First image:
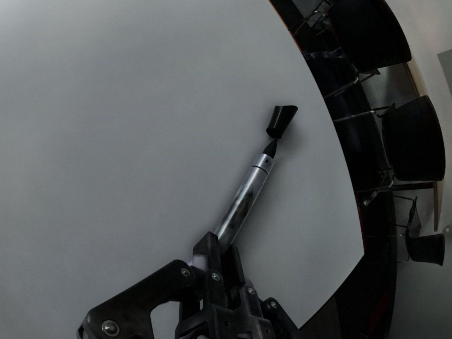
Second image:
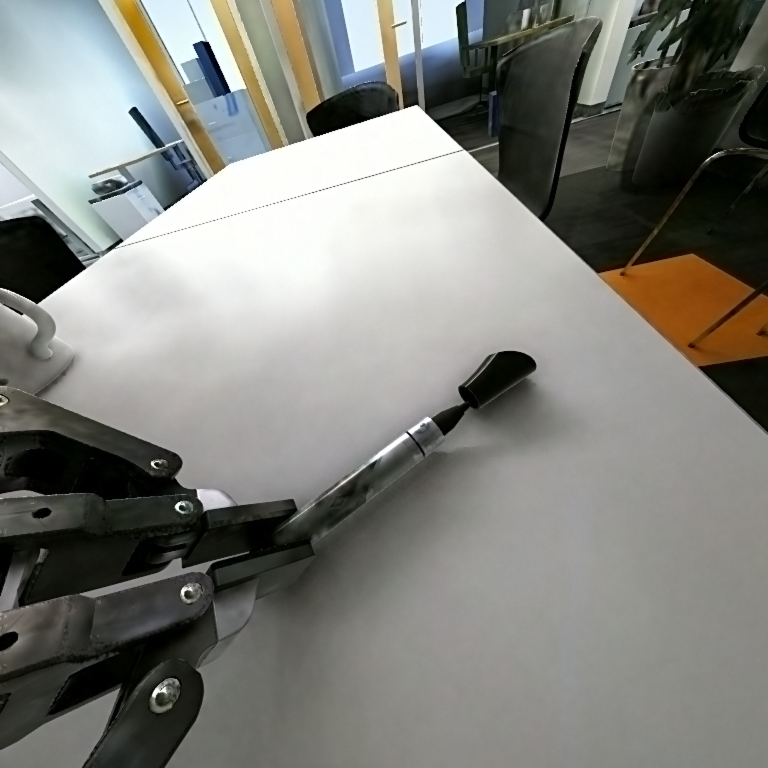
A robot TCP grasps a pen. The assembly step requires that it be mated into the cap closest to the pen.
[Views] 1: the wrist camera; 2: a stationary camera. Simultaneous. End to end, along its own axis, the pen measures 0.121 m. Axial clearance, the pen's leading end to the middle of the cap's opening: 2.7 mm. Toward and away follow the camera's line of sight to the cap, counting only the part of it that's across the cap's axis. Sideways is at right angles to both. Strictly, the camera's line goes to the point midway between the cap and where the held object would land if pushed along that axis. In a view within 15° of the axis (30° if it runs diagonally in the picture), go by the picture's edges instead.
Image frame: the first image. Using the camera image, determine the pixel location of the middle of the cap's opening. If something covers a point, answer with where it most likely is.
(274,133)
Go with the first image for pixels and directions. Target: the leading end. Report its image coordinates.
(276,137)
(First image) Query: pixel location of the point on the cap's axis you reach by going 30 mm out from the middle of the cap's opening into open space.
(259,160)
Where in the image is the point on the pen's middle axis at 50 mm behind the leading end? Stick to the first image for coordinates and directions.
(252,185)
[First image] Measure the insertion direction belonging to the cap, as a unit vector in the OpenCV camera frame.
[0.51, -0.81, 0.30]
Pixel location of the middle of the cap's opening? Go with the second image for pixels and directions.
(468,397)
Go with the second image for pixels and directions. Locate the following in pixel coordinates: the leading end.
(469,402)
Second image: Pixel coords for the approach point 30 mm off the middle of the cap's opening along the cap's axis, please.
(424,430)
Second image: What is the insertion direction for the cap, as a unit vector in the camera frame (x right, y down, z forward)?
[0.81, -0.55, 0.19]
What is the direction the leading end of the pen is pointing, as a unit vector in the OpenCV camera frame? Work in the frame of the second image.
[0.81, -0.55, 0.21]
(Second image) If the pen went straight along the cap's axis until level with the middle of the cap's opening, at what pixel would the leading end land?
(473,399)
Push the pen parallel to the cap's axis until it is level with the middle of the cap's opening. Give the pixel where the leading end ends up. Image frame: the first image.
(278,135)
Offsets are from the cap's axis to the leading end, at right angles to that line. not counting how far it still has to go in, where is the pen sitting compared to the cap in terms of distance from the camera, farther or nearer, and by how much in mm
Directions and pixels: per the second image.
nearer, 3.3 mm
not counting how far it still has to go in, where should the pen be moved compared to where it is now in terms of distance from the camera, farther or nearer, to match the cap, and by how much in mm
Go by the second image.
farther, 3.3 mm
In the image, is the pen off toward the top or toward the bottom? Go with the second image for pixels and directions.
Bottom
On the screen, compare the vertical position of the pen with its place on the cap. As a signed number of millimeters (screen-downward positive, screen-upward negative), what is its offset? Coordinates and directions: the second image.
+2.4 mm
